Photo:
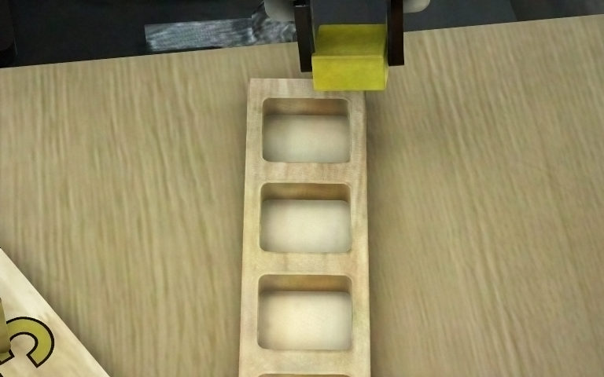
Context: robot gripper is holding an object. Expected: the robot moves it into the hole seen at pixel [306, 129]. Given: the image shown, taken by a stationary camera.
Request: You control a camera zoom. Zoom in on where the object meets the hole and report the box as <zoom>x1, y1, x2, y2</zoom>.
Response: <zoom>230, 0, 500, 270</zoom>
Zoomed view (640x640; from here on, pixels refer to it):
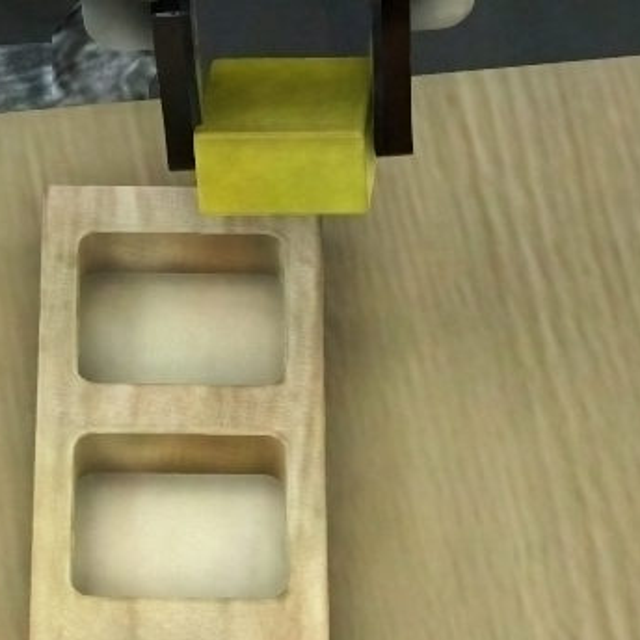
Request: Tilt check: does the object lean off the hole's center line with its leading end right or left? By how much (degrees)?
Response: 5 degrees right
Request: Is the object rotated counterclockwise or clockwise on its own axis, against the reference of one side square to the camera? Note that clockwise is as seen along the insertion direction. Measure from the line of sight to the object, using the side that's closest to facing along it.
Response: clockwise
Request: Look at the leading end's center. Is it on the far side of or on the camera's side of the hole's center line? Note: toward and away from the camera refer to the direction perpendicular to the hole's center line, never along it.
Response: far side
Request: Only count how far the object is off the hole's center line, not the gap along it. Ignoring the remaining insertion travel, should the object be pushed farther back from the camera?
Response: No.
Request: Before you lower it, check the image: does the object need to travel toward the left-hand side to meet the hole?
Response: Yes
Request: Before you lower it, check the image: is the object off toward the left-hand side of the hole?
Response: No
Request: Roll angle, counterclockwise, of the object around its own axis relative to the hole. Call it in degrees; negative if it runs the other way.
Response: -6
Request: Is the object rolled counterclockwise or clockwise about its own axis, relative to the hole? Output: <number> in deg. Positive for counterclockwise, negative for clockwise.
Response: -6
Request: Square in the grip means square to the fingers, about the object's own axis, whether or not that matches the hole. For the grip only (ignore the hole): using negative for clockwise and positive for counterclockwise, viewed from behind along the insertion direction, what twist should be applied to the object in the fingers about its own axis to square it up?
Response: 7°
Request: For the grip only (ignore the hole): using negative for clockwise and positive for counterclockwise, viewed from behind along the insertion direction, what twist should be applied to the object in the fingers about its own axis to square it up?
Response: 7°
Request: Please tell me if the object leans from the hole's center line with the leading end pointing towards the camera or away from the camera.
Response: towards
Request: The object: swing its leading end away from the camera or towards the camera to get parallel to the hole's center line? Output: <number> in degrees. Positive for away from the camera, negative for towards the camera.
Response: +18
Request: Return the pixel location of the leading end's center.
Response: (291, 176)
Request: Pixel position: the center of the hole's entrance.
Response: (180, 306)
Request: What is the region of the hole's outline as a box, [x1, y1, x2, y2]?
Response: [72, 230, 285, 385]
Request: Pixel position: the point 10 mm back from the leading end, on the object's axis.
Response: (288, 129)
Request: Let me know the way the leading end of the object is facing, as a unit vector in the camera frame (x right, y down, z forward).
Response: [0.08, 0.85, 0.53]
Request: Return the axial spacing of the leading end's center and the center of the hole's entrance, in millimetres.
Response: 27.6
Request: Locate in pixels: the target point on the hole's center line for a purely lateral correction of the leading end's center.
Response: (181, 207)
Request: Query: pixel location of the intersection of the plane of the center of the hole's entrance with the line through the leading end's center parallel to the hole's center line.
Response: (288, 276)
